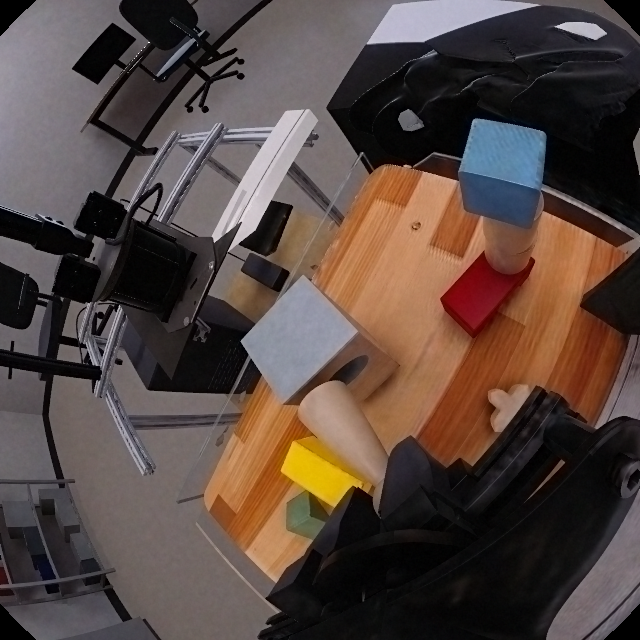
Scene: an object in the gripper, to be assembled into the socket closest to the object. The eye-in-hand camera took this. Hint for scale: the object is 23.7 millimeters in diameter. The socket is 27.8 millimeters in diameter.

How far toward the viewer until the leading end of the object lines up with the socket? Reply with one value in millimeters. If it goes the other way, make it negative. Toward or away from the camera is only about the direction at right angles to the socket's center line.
-18.7
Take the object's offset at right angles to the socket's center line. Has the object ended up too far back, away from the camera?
No
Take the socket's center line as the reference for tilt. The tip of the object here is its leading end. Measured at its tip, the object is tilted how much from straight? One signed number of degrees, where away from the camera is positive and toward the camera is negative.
+16.3°
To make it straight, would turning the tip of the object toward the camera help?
Yes
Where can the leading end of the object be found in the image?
[323, 402]
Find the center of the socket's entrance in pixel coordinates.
[346, 375]
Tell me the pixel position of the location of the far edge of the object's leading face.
[333, 412]
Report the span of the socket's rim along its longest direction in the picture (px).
58
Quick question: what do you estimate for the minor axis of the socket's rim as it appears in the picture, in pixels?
17
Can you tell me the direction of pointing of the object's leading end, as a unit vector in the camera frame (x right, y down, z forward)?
[-0.51, -0.49, 0.70]
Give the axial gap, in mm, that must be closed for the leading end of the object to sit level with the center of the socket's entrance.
8.6 mm
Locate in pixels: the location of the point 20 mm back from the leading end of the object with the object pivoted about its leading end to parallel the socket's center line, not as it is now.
[353, 440]
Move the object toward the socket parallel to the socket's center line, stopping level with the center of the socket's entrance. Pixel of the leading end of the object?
[311, 387]
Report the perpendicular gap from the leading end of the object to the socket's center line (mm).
24.4
